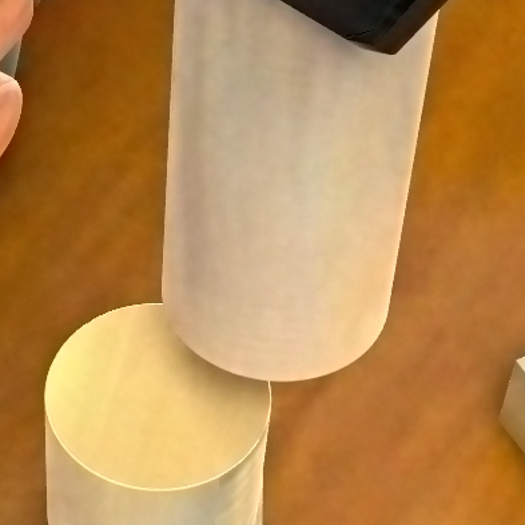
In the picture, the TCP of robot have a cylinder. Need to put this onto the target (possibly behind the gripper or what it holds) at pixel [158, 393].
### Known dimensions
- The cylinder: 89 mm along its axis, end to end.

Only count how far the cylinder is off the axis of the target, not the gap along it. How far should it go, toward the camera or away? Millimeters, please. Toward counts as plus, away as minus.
+11.6 mm
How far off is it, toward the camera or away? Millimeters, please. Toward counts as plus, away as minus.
-11.6 mm
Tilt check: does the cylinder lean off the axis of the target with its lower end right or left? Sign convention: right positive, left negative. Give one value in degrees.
0
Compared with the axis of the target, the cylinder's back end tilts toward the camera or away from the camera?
Away
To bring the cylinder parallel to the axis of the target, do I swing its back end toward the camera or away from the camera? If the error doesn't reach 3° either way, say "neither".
Toward
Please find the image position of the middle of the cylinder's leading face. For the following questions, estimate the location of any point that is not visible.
(275, 295)
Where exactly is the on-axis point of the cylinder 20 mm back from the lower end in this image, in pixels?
(287, 189)
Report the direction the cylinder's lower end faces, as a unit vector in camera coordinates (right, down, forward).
[-0.12, 0.64, 0.76]
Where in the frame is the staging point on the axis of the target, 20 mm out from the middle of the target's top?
(163, 302)
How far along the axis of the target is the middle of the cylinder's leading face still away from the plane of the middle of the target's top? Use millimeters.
8.1 mm
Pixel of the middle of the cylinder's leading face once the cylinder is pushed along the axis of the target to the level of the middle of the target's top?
(271, 331)
